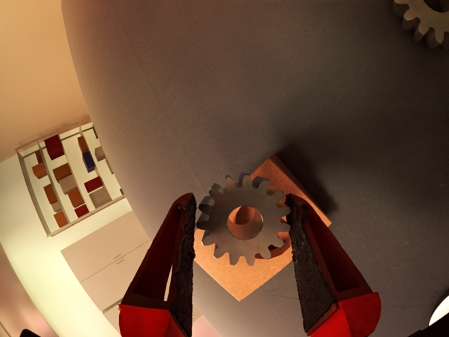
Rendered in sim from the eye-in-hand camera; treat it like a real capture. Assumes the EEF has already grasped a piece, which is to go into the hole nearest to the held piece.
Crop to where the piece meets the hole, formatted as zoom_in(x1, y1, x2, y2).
zoom_in(130, 120, 320, 310)
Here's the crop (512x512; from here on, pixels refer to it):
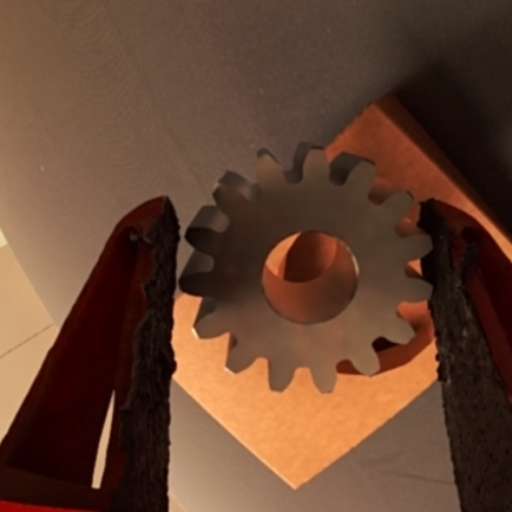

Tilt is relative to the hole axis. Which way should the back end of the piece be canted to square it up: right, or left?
It should be canted left.

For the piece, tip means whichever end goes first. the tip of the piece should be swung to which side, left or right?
right

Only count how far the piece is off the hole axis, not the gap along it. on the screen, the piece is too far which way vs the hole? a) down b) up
b

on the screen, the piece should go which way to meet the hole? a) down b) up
a
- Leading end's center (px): (299, 246)
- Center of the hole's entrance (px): (362, 295)
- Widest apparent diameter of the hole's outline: 175 px
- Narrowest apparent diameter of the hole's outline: 165 px
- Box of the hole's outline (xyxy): [274, 209, 448, 375]
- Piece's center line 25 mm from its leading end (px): (309, 278)
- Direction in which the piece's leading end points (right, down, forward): [0.01, -0.01, 1.00]
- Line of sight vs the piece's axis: 13 degrees
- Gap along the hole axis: 21.7 mm
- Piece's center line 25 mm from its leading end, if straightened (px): (281, 276)
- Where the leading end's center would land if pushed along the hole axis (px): (309, 228)
